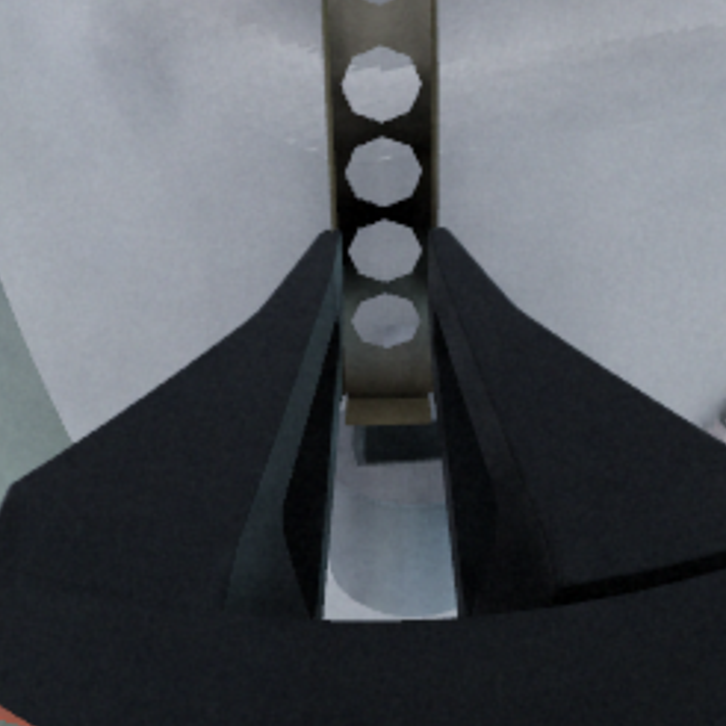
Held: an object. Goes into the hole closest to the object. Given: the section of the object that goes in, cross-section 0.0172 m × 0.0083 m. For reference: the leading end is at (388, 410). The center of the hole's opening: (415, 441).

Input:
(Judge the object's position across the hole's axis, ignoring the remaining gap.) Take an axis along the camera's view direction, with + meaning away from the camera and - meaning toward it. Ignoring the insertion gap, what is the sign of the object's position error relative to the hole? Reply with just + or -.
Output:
+

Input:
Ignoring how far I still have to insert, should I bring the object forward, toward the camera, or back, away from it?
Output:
I should bring it forward.

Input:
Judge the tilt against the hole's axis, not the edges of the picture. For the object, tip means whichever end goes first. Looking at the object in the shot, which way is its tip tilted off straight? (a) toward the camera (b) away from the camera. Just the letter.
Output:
b

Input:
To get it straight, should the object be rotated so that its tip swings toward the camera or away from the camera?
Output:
Toward the camera
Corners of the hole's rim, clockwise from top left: (360, 426), (464, 419), (474, 454), (361, 462)
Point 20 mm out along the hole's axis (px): (414, 357)
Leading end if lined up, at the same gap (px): (415, 418)
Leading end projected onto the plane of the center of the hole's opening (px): (388, 432)
